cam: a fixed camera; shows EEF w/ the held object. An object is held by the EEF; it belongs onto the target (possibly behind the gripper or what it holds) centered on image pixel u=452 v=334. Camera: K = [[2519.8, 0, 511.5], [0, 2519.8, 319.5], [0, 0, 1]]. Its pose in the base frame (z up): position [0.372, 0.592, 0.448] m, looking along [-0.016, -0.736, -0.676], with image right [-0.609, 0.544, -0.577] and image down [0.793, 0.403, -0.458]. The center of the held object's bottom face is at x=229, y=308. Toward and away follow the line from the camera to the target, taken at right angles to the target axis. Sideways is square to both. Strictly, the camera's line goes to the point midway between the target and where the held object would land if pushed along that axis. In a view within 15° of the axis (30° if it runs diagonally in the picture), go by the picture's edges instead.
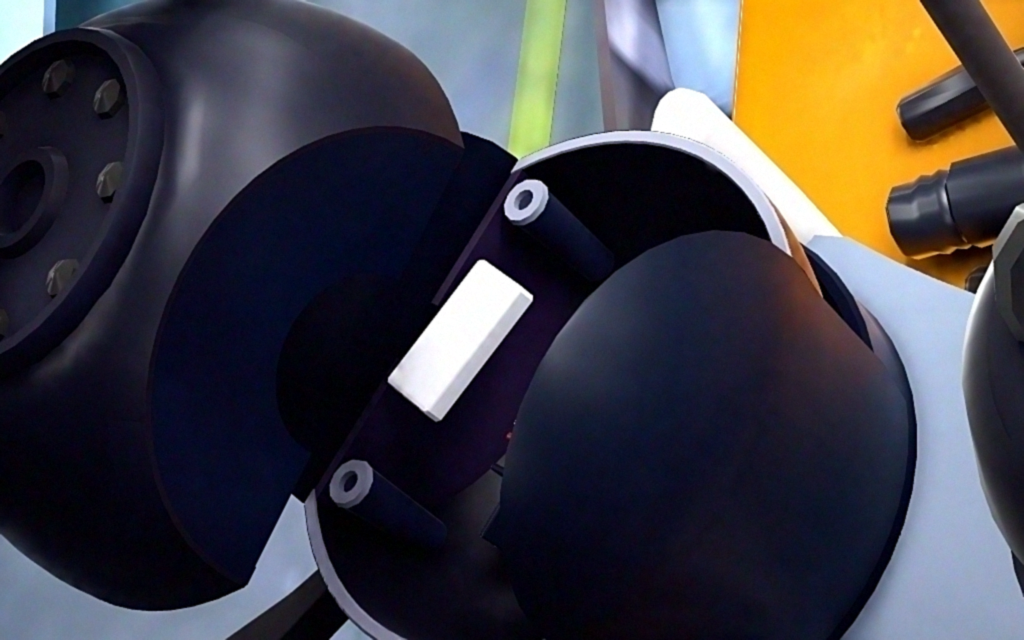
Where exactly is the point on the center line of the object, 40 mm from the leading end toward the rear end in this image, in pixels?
x=46, y=212

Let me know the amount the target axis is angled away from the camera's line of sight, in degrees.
48.3 degrees

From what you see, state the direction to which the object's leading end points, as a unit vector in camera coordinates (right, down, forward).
[0.63, 0.37, 0.69]

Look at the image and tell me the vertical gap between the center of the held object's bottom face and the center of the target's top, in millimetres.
43 mm

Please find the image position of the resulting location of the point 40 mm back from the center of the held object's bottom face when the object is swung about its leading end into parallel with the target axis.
x=60, y=189

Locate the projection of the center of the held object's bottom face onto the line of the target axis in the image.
x=298, y=216

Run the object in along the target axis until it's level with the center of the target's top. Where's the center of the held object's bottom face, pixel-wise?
x=388, y=420

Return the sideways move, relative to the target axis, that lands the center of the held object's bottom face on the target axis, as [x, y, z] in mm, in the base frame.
[-19.0, -0.4, 0.0]

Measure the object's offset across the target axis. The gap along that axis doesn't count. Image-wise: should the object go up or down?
Up

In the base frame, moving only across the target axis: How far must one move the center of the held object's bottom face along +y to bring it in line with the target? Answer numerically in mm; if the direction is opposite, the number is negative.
0

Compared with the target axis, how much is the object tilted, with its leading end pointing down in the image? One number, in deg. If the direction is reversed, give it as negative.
-6.0

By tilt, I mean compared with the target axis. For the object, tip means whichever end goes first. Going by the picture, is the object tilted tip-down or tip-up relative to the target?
tip-up

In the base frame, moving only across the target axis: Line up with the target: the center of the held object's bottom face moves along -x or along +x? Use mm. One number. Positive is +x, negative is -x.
-19

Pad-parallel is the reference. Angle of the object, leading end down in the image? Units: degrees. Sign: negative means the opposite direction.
-0.9

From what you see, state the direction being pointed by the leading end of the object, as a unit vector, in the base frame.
[-0.10, -0.02, -0.99]
